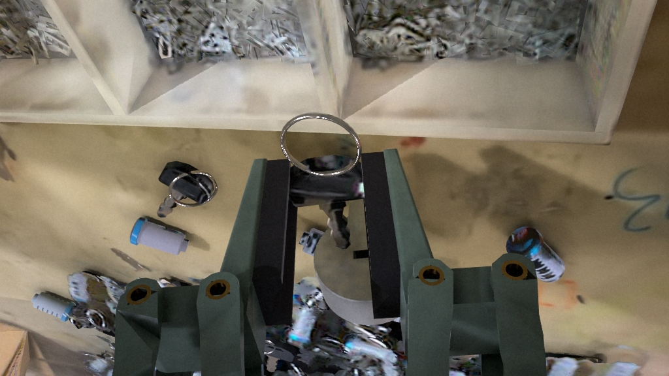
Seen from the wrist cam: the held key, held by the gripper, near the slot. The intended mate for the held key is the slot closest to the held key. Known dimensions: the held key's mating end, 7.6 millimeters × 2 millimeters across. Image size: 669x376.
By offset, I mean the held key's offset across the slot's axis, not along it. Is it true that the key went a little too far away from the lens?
Yes
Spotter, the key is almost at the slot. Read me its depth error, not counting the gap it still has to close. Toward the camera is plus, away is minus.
-4.7 mm
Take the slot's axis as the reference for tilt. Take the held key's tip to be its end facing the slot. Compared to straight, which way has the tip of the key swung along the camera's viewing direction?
Away from the camera
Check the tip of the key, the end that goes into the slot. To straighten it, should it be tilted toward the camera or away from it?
Toward the camera
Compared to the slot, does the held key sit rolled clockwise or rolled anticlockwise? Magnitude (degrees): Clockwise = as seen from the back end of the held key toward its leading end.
anticlockwise, 1.8°
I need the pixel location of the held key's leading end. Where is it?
(344, 247)
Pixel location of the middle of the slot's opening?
(366, 253)
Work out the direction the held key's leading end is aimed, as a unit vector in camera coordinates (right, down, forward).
[0.15, 0.58, 0.80]
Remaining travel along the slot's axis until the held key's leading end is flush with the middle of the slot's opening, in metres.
0.0010 m
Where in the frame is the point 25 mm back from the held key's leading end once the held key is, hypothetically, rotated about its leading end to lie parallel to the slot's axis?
(335, 207)
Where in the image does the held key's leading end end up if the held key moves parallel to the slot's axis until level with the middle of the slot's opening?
(344, 248)
